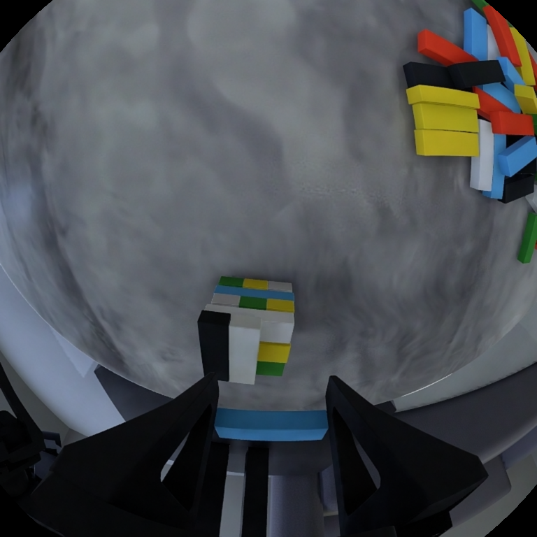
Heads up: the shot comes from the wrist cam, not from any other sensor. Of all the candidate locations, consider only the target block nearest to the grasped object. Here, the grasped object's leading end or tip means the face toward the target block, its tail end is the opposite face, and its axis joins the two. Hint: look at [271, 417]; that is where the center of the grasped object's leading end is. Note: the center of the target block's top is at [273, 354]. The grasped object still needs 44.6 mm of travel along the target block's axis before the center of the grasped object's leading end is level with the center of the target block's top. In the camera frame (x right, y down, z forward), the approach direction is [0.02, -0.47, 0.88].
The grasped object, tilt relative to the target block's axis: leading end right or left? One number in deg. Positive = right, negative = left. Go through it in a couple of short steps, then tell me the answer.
Leading end at [271, 417]
10 mm back along its center line: [271, 435]
If it were straight, that would be at [271, 435]
The difference has a component of 0.0 px left
At about 2.17 px/mm, that's 0.0 / 2.17 = 0.0 mm
Its tail end leans asin(0.0 / 10) = 0° that way
=> 0
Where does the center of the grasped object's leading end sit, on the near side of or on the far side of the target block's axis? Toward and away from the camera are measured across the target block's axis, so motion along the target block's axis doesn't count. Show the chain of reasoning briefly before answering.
Leading end at [271, 417], target block at [273, 354]
Gap along the axis ≈ 44.6 mm
Pushed straight on, it lands at [272, 352]
Its miss has a component of 2.1 px to the near side
Scale that way ≈ 1.05 px/mm
Offset = 2.1 / 1.05 = 2.0 mm
=> Near side
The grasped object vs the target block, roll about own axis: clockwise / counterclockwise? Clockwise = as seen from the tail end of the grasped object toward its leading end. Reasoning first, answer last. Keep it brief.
Across its leading end, its midline runs from [219, 414] to [323, 416]
Matched to the target block, that would run from [219, 412] to [322, 417]
So it's rolled about 4° counterclockwise
=> Counterclockwise
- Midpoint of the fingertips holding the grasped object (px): [272, 385]
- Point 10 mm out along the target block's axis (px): [273, 366]
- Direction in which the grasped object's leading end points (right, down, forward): [0.02, -0.49, 0.87]
